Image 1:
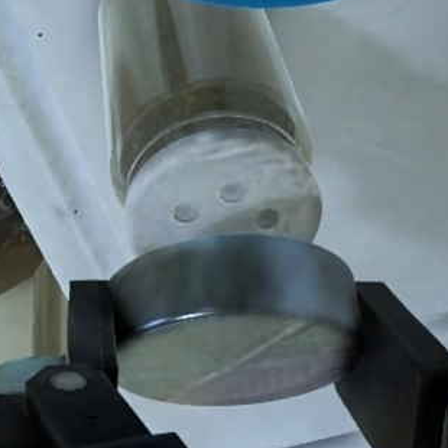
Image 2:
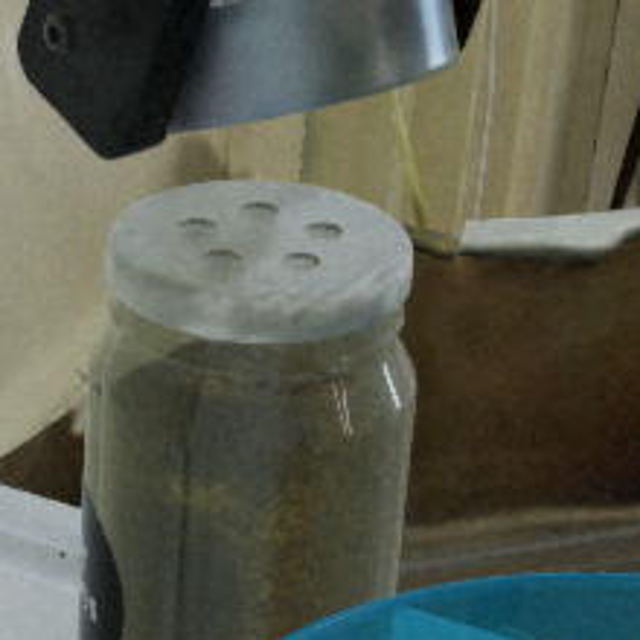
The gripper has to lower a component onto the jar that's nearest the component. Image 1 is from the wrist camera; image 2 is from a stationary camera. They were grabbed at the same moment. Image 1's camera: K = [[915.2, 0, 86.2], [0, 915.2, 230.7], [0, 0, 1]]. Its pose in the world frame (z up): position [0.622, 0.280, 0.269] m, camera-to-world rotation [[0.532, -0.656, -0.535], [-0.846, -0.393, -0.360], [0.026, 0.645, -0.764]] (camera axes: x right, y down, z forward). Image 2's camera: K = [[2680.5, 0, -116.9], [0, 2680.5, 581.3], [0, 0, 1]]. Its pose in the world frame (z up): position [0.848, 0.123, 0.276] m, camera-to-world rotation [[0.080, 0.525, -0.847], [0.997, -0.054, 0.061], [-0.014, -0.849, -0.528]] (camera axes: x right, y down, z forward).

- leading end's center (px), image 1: (225, 292)
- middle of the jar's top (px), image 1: (223, 225)
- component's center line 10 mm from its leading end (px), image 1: (230, 344)
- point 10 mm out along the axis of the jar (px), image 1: (231, 260)
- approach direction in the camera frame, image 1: [-0.03, -0.64, 0.76]
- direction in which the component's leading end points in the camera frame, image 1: [-0.01, -0.87, 0.49]
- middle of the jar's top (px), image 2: (260, 237)
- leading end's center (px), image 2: (278, 97)
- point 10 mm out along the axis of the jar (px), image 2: (265, 163)
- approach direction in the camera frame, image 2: [0.01, 0.85, 0.53]
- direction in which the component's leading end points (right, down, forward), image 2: [0.21, 0.95, 0.25]
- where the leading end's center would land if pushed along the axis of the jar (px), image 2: (269, 231)
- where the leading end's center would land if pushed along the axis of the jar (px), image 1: (212, 228)
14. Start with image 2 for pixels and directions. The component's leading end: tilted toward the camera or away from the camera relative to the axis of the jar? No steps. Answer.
toward
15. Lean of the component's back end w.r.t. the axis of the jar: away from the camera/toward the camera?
away
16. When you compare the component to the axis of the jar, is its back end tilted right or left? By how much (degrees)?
left, 13.8°
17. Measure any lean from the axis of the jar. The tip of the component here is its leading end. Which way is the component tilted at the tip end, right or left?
Right
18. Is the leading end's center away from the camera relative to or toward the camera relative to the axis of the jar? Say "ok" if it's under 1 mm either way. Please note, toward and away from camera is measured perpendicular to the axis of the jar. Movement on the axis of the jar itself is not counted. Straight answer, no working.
away
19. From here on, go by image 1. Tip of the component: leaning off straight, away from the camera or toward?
Toward
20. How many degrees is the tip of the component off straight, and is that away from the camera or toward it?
19.7°, toward the camera
